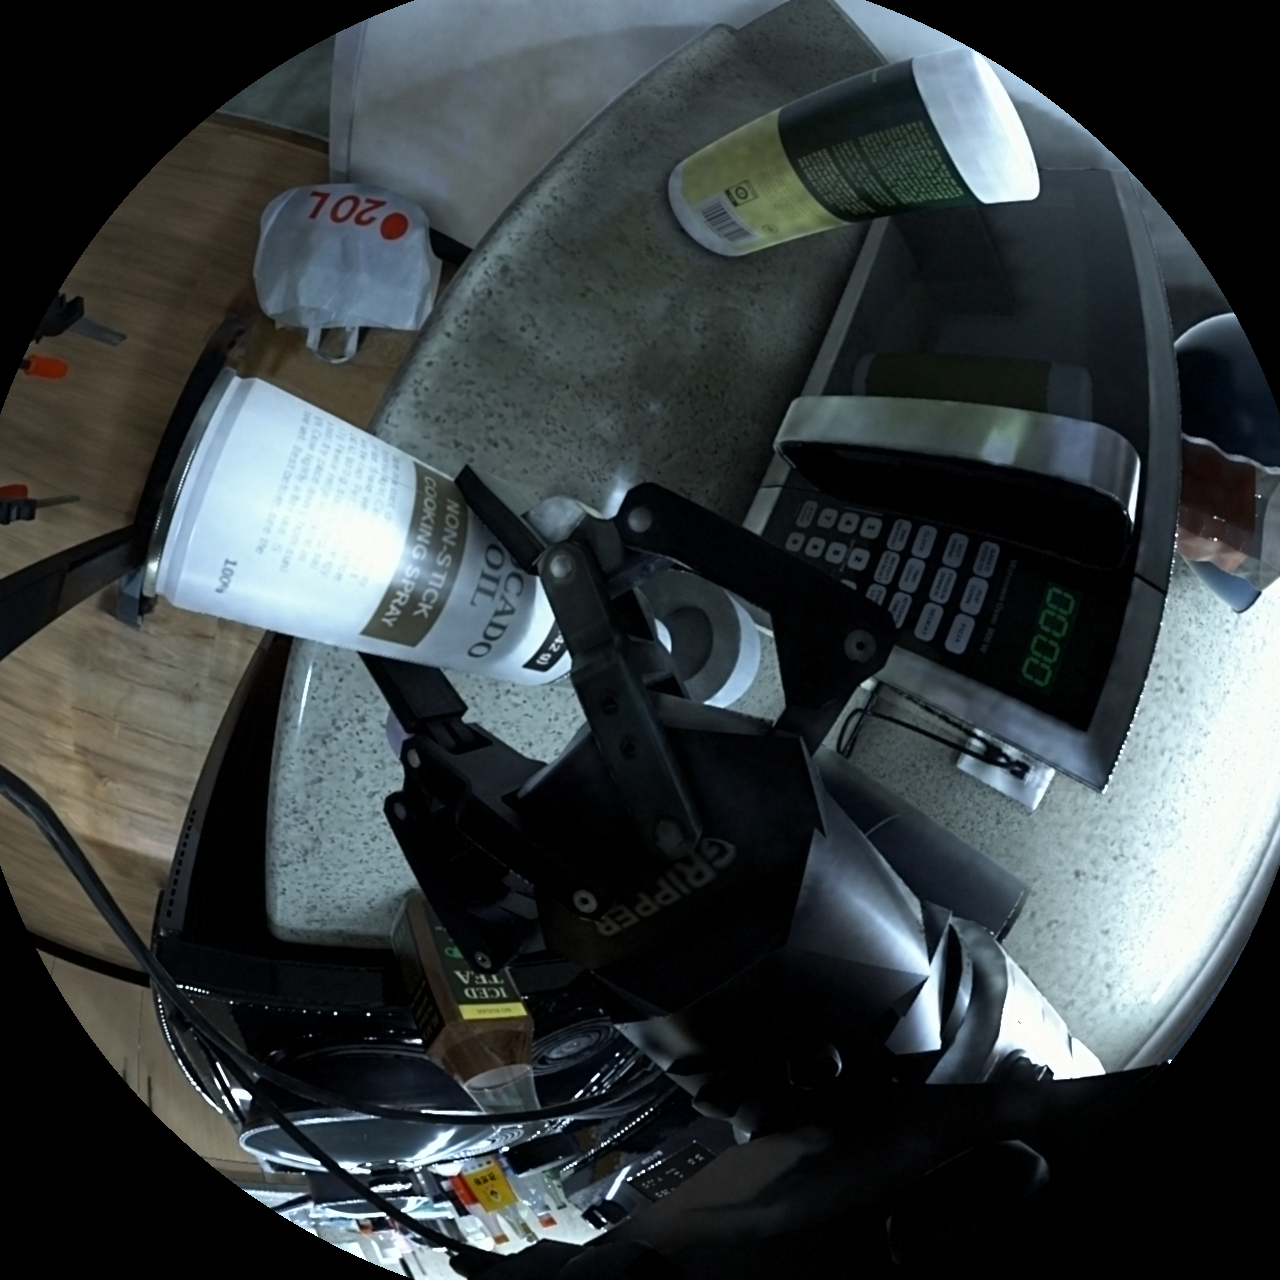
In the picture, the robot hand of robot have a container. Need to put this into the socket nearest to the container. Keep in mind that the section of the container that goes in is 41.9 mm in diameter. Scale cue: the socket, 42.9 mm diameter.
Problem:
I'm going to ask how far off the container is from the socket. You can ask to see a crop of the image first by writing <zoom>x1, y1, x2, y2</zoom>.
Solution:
<zoom>320, 440, 760, 880</zoom>
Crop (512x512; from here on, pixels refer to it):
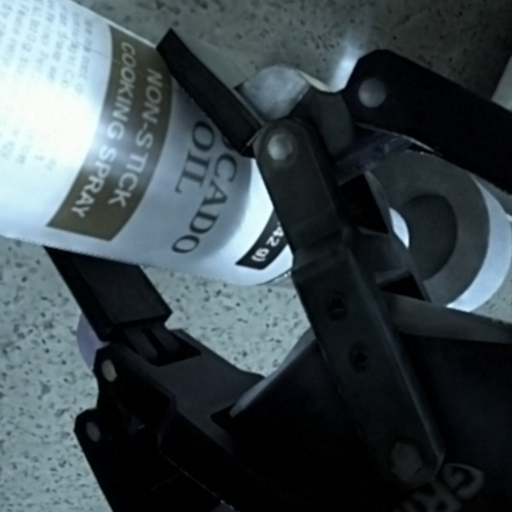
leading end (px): (376, 243)
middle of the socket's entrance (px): (407, 232)
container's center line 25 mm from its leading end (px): (342, 230)
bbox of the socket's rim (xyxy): [360, 181, 457, 284]
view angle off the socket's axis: 23°
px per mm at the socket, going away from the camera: 2.2
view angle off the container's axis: 32°
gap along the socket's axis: 4.2 mm
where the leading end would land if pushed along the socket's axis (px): (380, 244)
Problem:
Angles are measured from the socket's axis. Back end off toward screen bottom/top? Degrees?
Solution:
Toward screen top, 2°
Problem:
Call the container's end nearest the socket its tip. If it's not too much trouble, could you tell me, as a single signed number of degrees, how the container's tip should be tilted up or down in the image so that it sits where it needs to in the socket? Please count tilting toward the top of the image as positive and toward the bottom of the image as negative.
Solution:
+2°
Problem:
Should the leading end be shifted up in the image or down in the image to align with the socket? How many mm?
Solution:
8.3 mm up
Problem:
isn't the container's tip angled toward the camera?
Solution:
yes
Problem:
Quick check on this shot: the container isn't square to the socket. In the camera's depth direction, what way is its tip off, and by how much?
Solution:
Toward the camera, 7°
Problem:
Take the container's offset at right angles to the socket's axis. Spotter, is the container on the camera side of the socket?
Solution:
No
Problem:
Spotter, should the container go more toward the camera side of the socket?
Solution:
Yes
